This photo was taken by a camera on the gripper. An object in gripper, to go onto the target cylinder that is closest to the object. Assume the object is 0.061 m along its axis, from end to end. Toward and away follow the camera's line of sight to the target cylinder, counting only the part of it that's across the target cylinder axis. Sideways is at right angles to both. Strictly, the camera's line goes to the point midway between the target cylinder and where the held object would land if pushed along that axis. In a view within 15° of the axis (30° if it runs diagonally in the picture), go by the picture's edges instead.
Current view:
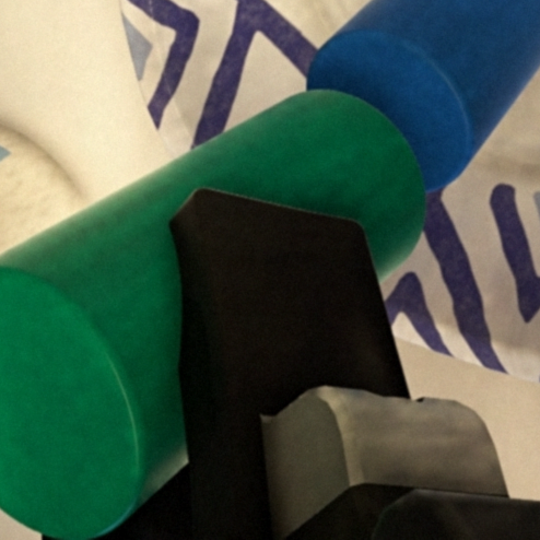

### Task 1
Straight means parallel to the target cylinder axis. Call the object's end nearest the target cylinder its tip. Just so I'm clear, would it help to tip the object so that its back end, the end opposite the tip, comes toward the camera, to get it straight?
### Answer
No
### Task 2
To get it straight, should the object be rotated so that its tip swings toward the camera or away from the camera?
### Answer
Toward the camera
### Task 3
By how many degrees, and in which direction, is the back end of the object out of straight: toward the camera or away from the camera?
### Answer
11°, toward the camera
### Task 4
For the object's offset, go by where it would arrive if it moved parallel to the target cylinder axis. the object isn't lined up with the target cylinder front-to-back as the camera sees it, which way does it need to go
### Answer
back, away from the camera
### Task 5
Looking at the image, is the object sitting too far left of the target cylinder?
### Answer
No
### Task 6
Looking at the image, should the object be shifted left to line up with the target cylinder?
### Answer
Yes
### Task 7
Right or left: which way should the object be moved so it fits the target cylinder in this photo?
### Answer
left
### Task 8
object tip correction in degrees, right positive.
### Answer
-8
